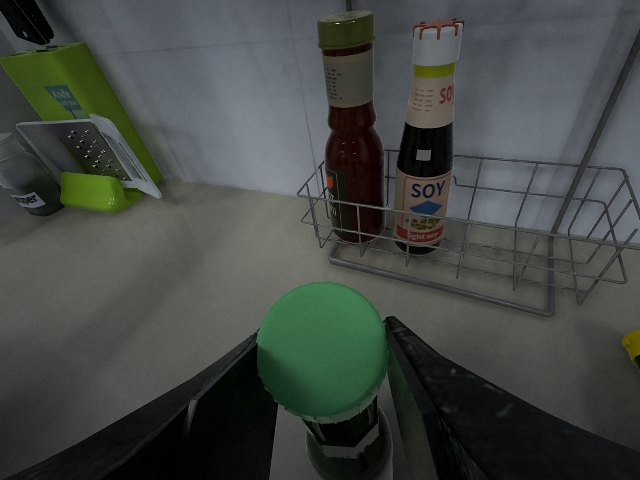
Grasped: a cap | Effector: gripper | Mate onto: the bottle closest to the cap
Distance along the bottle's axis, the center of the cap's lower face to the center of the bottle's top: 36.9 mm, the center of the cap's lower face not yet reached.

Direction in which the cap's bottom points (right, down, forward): [0.13, 0.56, 0.82]
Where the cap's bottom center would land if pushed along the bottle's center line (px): [338, 403]
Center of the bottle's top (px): [339, 403]

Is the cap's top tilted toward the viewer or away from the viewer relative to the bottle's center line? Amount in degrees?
13° toward

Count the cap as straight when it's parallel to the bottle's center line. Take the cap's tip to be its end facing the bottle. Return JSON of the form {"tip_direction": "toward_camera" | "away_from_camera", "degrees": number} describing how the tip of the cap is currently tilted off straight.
{"tip_direction": "away_from_camera", "degrees": 13}
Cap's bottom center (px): [326, 356]
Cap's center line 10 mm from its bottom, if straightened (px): [322, 340]
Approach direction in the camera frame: [0.14, 0.73, 0.66]

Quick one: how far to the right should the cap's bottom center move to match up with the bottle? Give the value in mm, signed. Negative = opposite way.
0.4

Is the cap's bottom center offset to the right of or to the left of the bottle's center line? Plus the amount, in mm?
0.4 mm left
